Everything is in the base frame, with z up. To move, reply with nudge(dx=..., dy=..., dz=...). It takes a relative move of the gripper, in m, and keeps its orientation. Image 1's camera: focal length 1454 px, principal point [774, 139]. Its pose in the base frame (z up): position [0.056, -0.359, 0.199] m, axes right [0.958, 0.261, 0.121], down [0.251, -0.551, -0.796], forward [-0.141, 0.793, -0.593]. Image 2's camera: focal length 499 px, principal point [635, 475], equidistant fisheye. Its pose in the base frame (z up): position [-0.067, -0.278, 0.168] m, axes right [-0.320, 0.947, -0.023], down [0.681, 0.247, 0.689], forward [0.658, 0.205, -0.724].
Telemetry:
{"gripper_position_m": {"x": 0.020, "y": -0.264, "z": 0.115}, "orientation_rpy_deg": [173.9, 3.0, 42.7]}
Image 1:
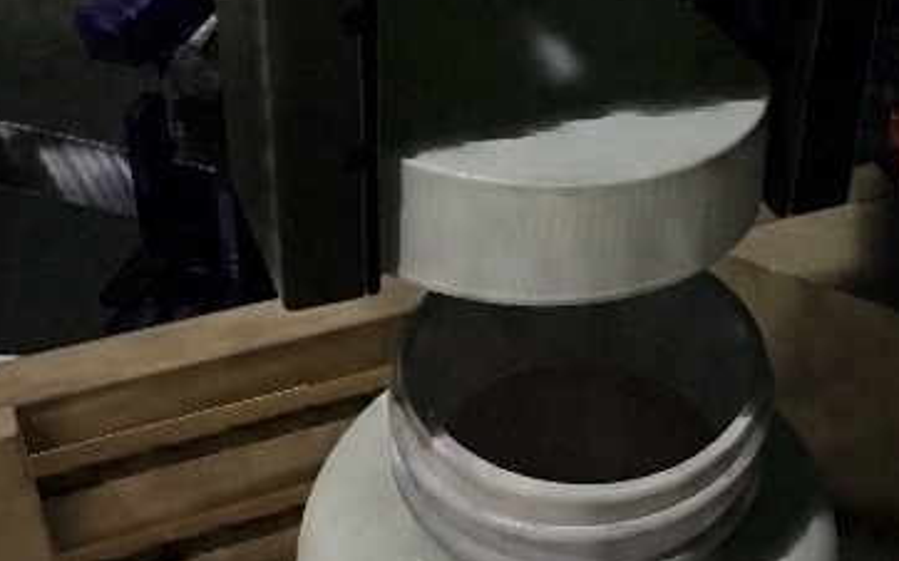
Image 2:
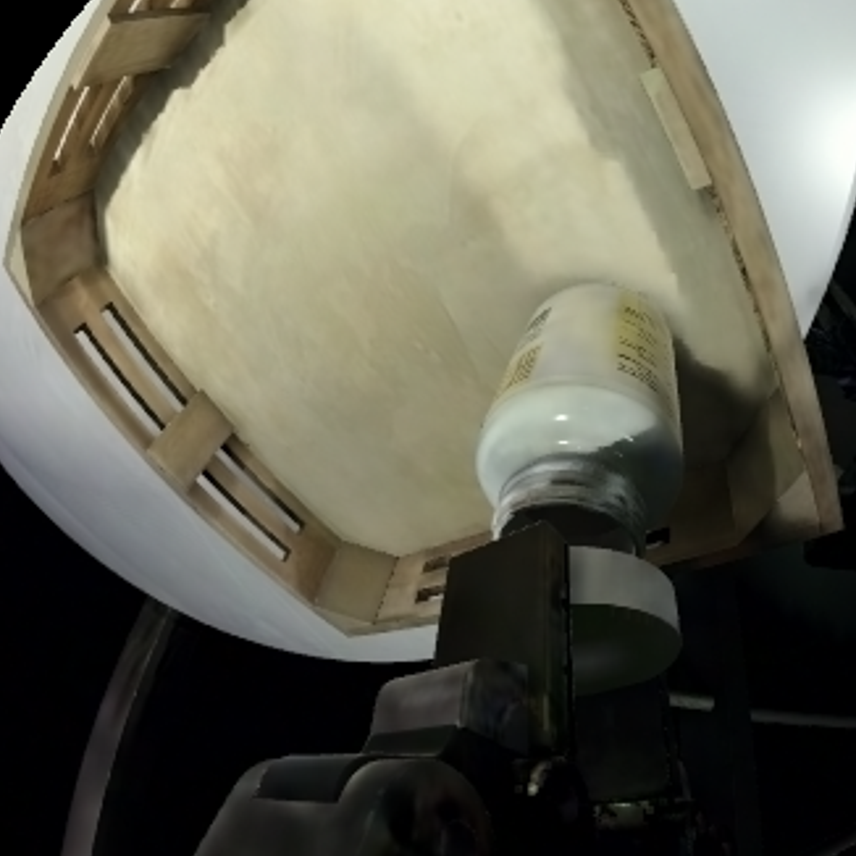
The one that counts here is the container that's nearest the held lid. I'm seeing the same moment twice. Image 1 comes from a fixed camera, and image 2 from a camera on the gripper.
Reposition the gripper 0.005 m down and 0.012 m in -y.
nudge(dx=0.000, dy=-0.012, dz=-0.005)

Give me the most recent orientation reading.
[173.9, 3.0, 42.7]

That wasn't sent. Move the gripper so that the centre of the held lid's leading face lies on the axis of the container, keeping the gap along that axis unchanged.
nudge(dx=0.006, dy=-0.002, dz=0.000)
